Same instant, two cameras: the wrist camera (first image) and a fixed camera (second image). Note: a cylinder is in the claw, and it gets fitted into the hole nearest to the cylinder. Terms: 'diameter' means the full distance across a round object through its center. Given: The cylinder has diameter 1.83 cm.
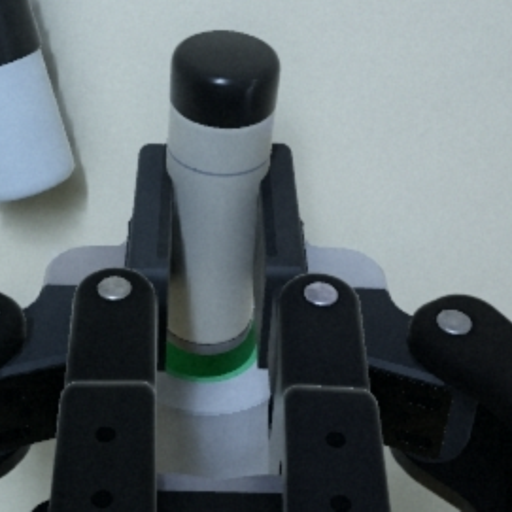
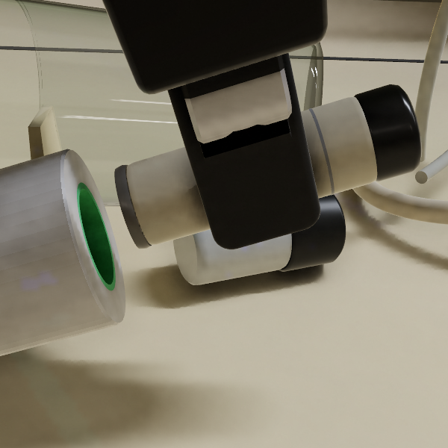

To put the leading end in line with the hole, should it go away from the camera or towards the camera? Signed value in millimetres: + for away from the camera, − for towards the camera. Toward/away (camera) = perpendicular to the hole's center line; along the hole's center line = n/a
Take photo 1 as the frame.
4

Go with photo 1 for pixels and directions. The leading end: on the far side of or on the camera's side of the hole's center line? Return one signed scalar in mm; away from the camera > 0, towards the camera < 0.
-4

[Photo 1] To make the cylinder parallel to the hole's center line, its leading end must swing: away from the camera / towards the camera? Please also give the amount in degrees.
towards, 1 deg

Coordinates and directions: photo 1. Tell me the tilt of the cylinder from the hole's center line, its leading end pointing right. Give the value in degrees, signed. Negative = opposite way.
0
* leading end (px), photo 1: [204, 321]
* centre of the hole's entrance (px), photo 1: [202, 337]
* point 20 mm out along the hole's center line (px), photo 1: [207, 261]
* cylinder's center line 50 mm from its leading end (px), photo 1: [222, 104]
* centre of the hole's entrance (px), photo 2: [97, 236]
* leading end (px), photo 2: [127, 208]
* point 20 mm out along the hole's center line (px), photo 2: [185, 212]
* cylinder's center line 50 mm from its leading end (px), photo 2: [359, 140]
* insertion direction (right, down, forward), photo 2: [-0.96, 0.26, 0.12]
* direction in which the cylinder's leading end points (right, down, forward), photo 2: [-0.96, 0.26, 0.13]
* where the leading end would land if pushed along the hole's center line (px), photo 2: [90, 219]
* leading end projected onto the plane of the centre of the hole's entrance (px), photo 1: [202, 353]
